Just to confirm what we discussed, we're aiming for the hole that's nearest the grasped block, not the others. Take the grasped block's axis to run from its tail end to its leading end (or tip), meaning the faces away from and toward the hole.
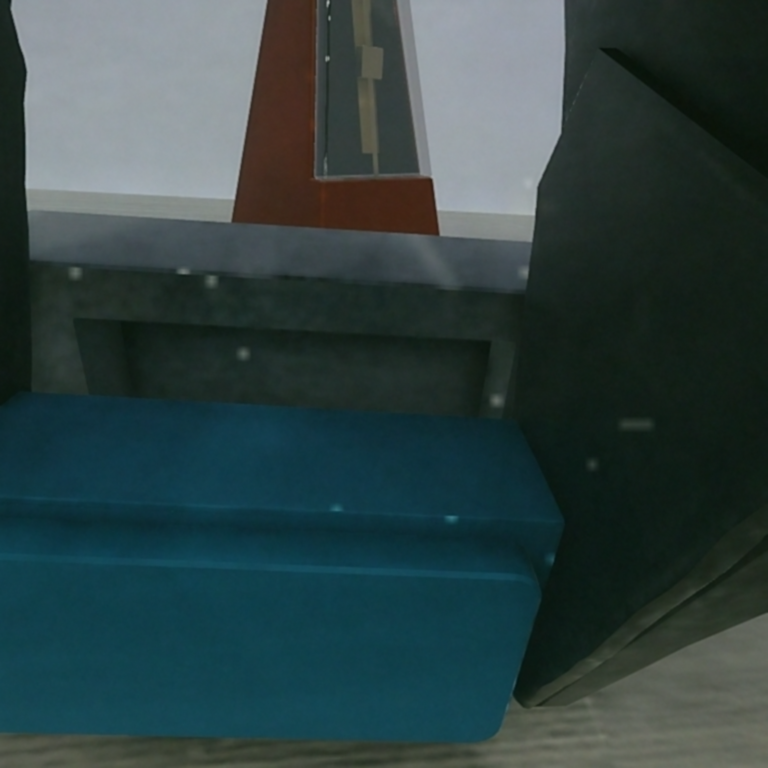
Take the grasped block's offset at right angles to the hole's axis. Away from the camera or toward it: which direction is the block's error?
Away from the camera.

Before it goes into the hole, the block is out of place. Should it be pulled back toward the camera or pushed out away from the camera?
Pulled back

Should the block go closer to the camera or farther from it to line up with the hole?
Closer

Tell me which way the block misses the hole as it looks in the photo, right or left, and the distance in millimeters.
Left, 1 millimeter
